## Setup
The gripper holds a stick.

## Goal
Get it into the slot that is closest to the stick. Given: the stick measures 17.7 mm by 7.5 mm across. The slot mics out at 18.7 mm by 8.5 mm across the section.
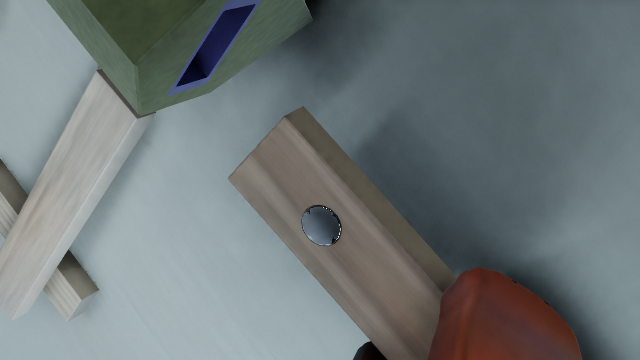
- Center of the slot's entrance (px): (214,46)
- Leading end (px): (264,141)
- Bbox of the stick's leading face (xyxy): [225, 104, 303, 177]
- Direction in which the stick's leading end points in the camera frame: [-0.67, -0.75, 0.05]
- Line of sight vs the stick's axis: 82 degrees
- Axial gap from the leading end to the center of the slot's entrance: 16.8 mm
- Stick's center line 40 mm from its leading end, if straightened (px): (413,320)
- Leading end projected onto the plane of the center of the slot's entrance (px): (205,71)

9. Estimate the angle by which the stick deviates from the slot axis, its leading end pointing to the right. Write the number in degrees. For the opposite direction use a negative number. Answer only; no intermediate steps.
-2

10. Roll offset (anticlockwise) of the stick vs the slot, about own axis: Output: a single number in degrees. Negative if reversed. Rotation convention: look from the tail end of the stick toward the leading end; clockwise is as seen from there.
-7

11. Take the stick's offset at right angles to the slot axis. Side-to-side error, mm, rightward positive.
-4.1 mm

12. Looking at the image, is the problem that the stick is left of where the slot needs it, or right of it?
It's left of it.

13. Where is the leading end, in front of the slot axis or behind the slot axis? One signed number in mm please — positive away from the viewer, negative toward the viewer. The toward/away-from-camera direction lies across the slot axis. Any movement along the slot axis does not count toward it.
6.4

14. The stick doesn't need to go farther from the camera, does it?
No, it doesn't.

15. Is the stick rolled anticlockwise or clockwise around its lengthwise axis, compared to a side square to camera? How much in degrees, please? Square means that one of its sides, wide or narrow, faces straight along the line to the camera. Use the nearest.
Anticlockwise, 33 degrees
